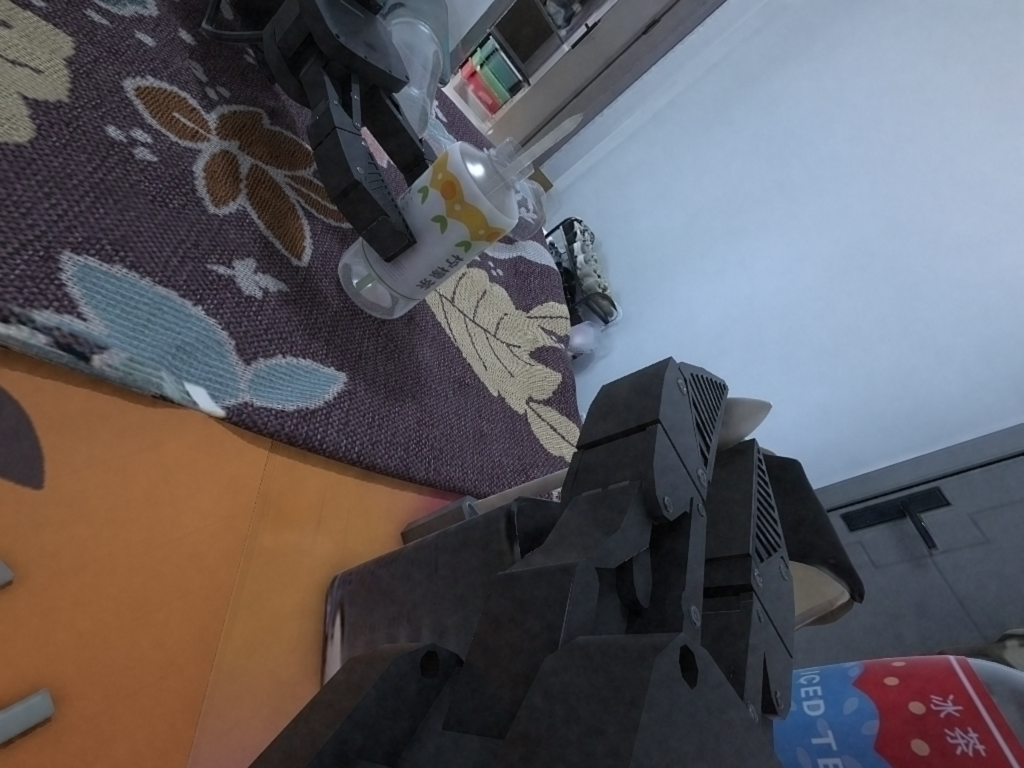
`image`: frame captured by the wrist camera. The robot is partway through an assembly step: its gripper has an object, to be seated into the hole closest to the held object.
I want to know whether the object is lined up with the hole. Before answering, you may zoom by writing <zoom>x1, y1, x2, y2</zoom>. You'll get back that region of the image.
<zoom>440, 480, 540, 580</zoom>
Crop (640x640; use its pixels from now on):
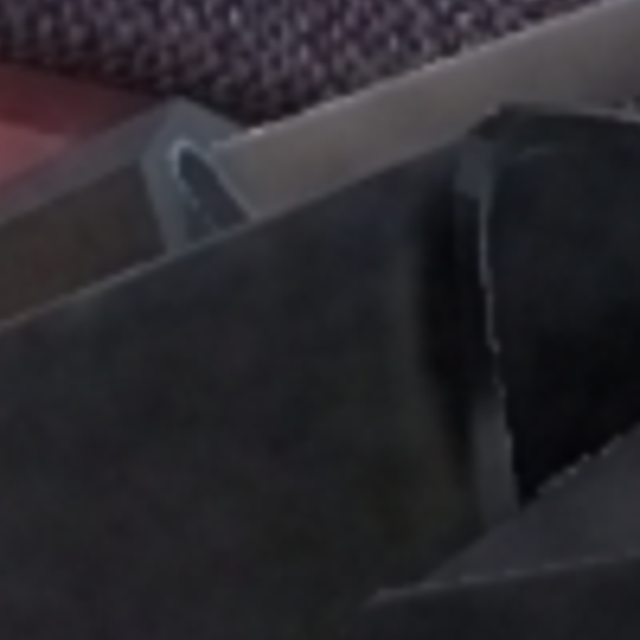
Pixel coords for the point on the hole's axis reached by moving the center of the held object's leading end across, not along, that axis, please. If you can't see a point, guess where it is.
(249,180)
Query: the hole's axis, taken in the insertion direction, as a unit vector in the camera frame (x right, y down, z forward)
[-0.75, 0.45, 0.48]
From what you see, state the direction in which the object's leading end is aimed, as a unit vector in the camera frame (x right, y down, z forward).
[-0.73, 0.40, 0.55]
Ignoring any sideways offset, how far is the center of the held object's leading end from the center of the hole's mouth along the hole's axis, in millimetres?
4.4 mm
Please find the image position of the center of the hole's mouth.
(213,196)
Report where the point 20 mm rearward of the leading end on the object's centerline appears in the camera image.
(401,127)
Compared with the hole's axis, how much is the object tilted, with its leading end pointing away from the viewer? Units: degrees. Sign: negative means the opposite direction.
4
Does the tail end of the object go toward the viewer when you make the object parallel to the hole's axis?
No
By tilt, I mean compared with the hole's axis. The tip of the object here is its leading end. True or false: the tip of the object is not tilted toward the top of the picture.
False
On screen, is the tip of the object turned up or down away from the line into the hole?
up
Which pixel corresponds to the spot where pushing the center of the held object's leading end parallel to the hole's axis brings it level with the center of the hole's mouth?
(201,201)
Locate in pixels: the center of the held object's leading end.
(236,185)
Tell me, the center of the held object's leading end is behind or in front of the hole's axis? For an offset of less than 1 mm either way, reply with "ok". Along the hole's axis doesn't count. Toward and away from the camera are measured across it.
In front
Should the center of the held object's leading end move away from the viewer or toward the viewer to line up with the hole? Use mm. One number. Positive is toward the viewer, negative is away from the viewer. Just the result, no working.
-1.8
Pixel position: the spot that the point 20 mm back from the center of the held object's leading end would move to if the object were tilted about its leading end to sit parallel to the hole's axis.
(406,110)
